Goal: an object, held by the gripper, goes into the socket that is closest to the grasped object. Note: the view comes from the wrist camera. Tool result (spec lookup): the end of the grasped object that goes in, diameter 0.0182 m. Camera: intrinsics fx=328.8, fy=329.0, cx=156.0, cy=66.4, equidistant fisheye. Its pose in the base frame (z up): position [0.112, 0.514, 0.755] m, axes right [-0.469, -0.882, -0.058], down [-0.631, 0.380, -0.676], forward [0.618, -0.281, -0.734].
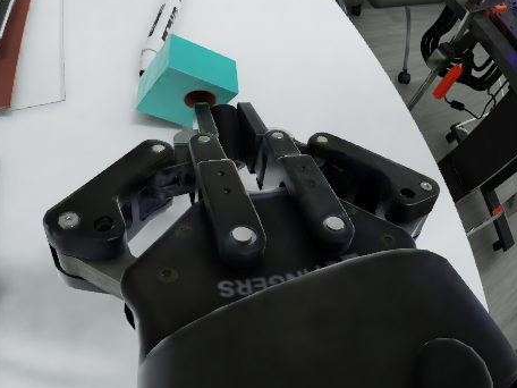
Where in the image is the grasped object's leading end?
x=221, y=111
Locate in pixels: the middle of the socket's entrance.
x=200, y=100
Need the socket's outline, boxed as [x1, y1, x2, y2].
[183, 90, 216, 109]
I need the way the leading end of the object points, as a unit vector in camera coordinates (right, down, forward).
[-0.01, -0.78, 0.62]
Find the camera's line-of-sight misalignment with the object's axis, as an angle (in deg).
60°
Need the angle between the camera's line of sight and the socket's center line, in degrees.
53°
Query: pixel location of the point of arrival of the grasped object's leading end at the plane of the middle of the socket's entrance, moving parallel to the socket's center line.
x=221, y=94
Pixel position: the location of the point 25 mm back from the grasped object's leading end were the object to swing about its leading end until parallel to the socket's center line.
x=222, y=152
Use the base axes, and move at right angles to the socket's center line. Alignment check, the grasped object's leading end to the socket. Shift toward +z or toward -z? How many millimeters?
-z, 5.7 mm
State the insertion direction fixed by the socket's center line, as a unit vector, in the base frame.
[0.84, -0.55, 0.00]
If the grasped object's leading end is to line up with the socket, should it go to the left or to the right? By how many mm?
left, 12.0 mm
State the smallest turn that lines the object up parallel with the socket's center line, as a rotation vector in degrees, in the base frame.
[2, 4, -5]
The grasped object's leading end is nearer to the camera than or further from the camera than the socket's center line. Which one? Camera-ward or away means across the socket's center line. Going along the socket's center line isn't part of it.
nearer
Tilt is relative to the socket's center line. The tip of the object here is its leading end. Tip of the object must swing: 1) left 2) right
2
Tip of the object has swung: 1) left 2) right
1
